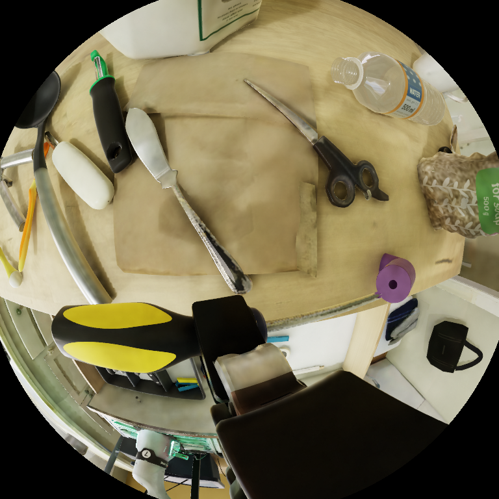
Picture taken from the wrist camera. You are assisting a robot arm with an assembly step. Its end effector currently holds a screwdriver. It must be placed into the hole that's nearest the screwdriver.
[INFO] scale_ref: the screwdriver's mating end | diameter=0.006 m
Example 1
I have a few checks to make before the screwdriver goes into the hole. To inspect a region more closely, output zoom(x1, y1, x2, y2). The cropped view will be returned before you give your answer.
zoom(330, 240, 430, 340)
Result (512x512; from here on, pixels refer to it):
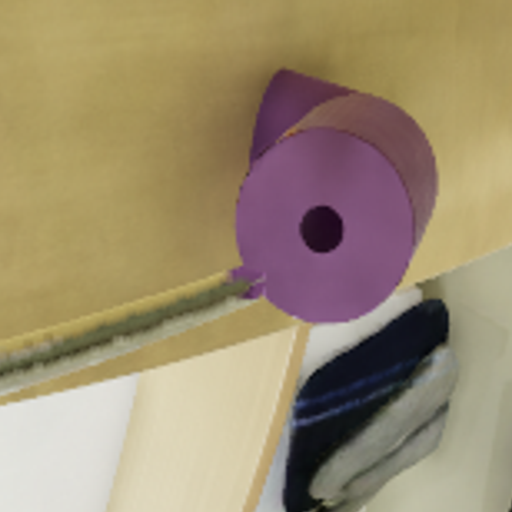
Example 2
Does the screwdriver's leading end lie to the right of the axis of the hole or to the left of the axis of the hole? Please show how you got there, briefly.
Leading end at (260, 279), hole at (321, 229)
Gap along the axis ≈ 19.5 mm
Pushed straight in, it lands at (295, 240)
Its miss has a component of 22.5 px left
Scale that way ≈ 5.36 px/mm
Offset = 22.5 / 5.36 = 4.2 mm
=> left
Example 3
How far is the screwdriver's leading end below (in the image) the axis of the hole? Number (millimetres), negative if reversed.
3.4
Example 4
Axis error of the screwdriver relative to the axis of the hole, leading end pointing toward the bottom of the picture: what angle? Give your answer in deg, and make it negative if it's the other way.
5
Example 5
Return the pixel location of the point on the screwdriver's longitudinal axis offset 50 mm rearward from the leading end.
(54, 352)
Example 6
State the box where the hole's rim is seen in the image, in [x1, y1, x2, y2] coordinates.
[300, 205, 343, 253]
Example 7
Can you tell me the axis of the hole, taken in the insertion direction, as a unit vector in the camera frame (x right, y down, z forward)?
[0.85, -0.15, 0.51]
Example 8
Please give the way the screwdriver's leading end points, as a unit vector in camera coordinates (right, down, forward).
[0.94, -0.01, 0.34]
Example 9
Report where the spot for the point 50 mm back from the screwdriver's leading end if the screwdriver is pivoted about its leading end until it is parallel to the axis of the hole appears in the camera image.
(115, 424)
